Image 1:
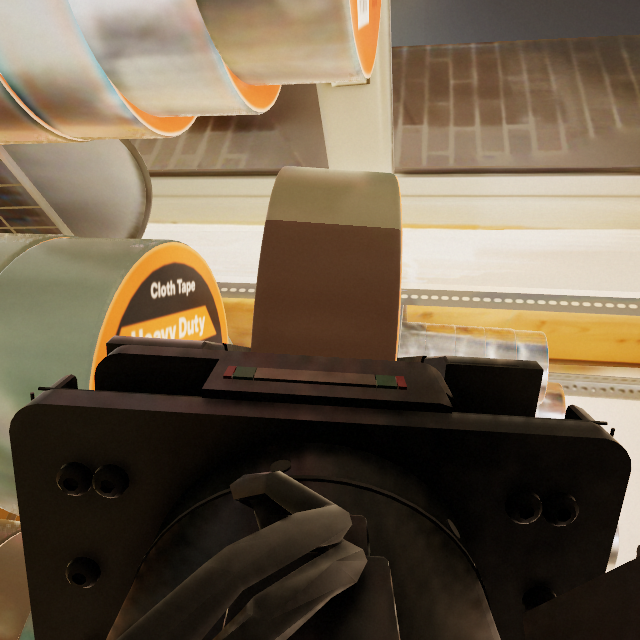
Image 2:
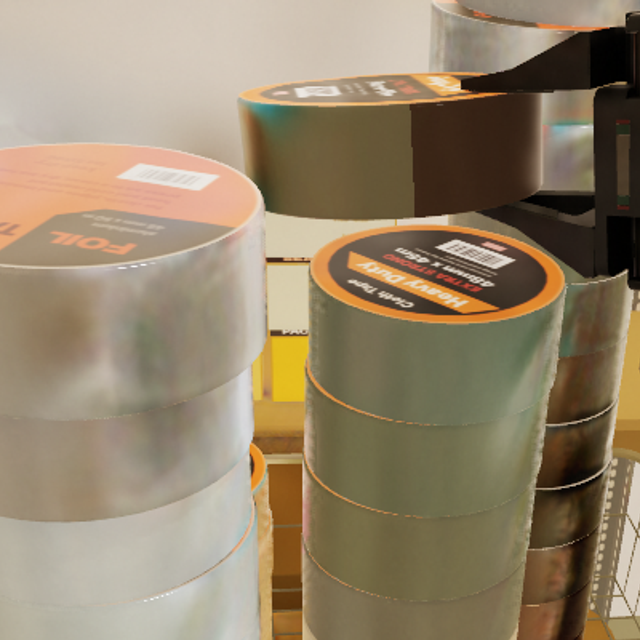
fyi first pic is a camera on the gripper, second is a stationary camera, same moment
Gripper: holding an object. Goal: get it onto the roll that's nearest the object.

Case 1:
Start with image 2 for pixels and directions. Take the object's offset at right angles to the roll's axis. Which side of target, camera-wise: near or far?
Near.
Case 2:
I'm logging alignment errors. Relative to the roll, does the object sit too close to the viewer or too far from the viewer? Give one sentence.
It sits too close to the viewer.
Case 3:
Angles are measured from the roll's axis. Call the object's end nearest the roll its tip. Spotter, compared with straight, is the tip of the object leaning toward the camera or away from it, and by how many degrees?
Toward the camera, 8°
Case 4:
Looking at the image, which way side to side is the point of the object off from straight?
Right
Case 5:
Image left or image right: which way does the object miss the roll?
Image left
